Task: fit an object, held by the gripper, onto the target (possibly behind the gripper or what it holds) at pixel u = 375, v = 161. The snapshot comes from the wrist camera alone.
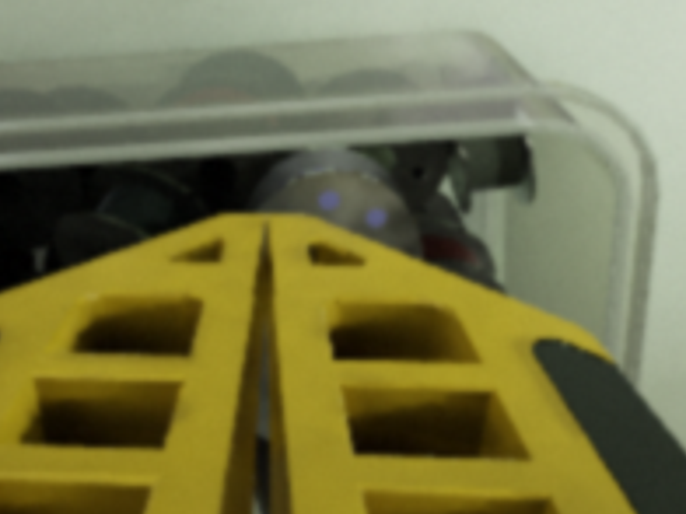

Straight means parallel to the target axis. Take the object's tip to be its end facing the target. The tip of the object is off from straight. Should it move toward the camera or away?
toward
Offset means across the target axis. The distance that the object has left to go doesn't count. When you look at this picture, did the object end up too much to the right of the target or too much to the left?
left
